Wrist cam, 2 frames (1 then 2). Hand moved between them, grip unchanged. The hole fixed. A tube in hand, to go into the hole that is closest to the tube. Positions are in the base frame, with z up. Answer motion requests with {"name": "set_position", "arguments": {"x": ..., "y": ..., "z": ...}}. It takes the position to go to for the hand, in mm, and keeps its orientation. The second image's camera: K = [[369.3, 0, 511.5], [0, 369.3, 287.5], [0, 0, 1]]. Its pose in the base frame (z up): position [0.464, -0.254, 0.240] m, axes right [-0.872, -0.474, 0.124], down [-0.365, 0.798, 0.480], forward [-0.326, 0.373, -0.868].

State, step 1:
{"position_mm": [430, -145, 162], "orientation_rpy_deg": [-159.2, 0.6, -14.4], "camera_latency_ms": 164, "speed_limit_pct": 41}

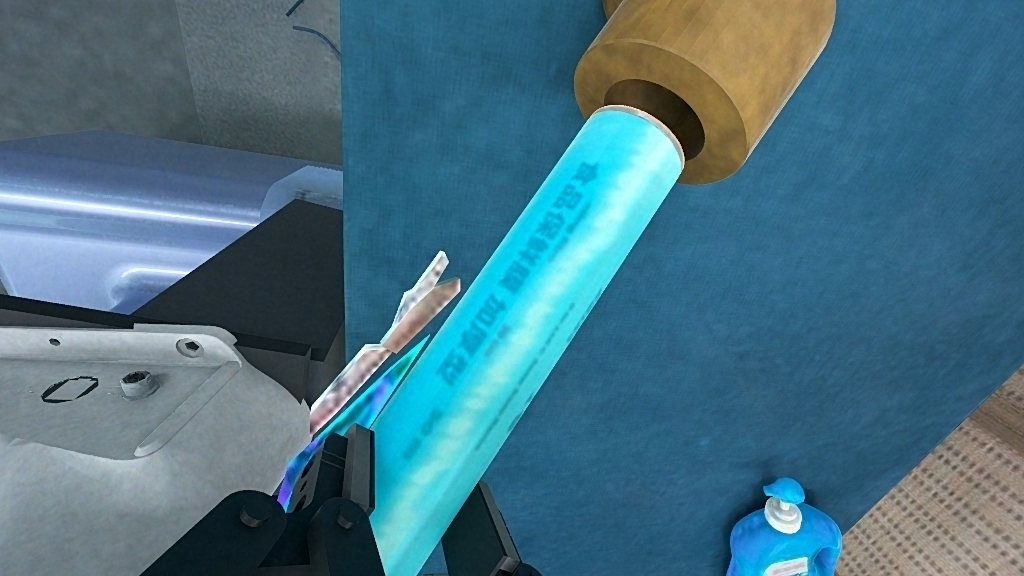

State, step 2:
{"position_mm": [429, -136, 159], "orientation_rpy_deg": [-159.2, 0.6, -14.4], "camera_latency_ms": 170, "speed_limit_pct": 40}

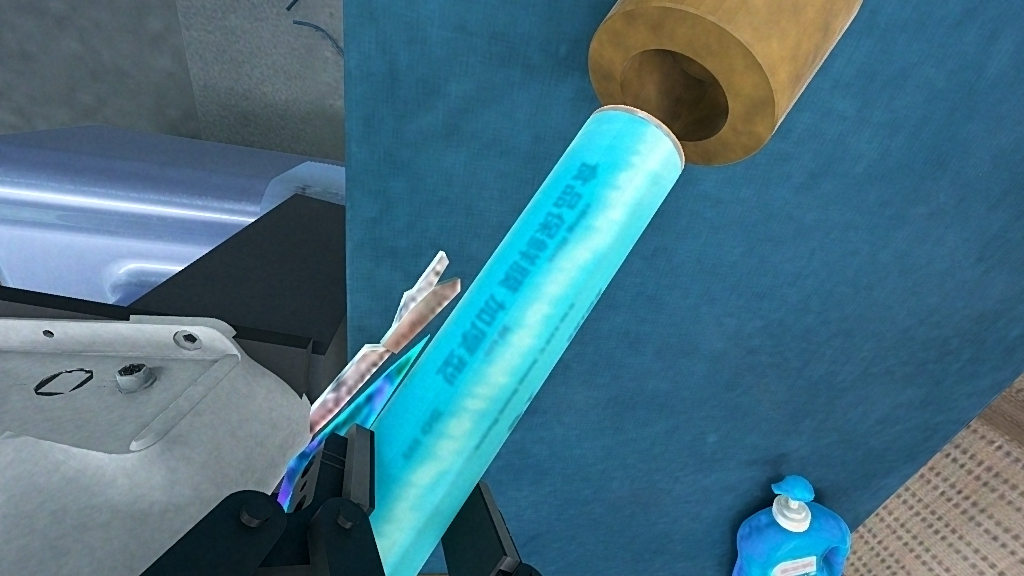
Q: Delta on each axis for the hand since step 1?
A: [-1, 9, -3]
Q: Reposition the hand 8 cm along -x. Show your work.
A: Now at [429, -136, 159]
Move by [-80, 0, 0]
x: 429 - 80 = 349
y: -136 + 0 = -136
z: 159 + 0 = 159
Final answer: {"name": "set_position", "arguments": {"x": 349, "y": -136, "z": 159}}
